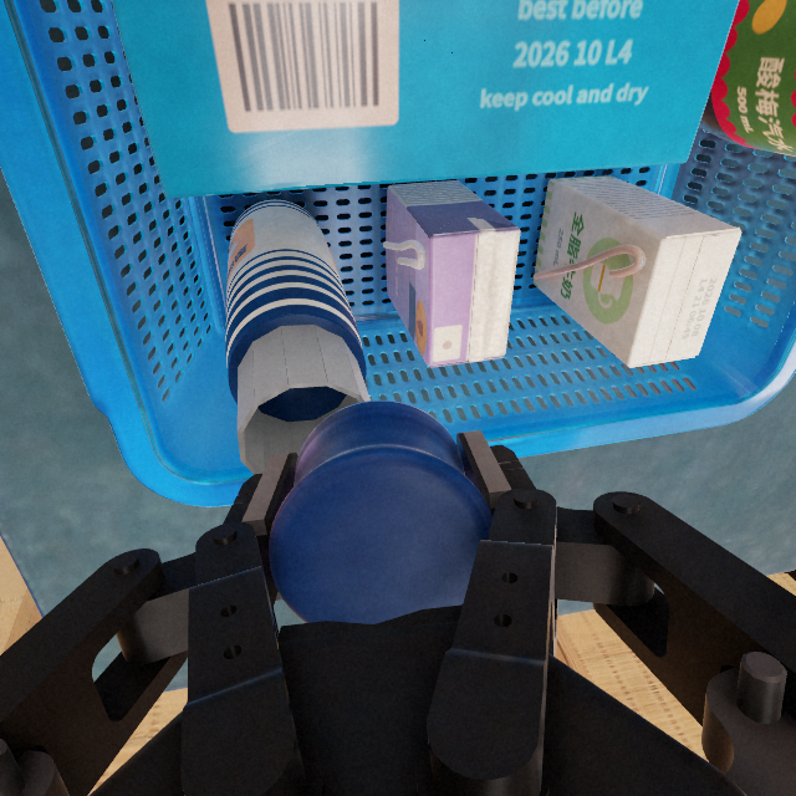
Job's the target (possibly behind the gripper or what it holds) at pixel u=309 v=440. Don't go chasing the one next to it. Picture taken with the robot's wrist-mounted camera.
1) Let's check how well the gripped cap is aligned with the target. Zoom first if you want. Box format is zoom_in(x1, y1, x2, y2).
zoom_in(170, 270, 640, 740)
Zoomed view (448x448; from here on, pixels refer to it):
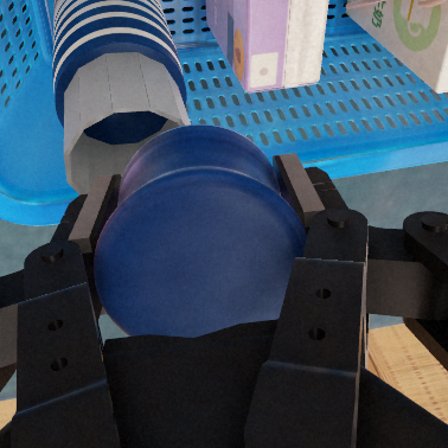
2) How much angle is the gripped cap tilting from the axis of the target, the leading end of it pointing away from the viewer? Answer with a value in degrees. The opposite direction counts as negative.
17
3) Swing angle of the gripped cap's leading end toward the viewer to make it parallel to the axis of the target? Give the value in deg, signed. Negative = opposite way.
17
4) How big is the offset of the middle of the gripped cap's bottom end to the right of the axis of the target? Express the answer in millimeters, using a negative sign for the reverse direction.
17
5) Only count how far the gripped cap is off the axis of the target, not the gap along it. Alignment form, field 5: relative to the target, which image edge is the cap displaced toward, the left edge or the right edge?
Right edge
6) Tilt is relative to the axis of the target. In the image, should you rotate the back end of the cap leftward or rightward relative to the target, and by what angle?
Rightward, 7°
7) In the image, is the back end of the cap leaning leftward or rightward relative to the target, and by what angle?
Leftward, 7°
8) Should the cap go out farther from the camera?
No
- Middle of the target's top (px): (132,162)
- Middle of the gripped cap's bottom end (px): (199,199)
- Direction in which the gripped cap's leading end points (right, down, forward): [-0.06, -0.32, 0.95]
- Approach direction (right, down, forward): [-0.23, -0.56, 0.80]
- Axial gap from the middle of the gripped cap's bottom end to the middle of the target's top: 15 mm
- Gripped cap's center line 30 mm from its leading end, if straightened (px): (224,282)
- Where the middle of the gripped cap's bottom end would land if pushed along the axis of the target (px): (189,167)
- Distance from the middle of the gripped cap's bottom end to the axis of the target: 18 mm
